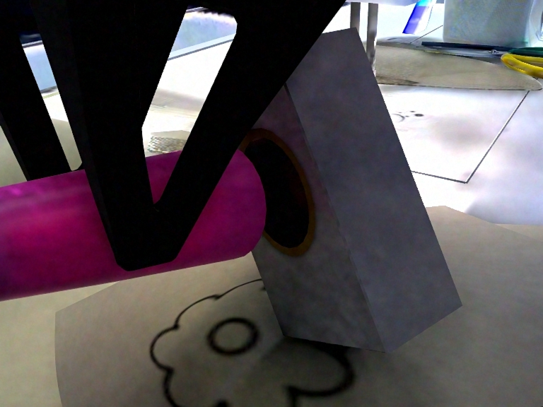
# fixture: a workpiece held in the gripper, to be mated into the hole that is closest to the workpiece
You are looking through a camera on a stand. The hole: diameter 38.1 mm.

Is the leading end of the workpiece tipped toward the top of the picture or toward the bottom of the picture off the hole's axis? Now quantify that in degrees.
6° down
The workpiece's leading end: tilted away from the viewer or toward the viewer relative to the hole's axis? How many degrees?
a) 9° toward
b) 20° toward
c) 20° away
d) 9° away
c
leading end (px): (222, 201)
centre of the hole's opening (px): (273, 193)
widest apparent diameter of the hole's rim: 117 px
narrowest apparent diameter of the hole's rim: 56 px
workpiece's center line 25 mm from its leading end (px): (155, 214)
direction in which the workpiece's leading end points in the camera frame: [0.66, -0.14, 0.74]
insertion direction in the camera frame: [0.82, -0.31, 0.47]
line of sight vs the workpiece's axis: 48°
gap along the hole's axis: 18.0 mm
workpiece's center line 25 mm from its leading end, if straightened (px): (146, 228)
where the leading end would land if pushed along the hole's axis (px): (270, 184)
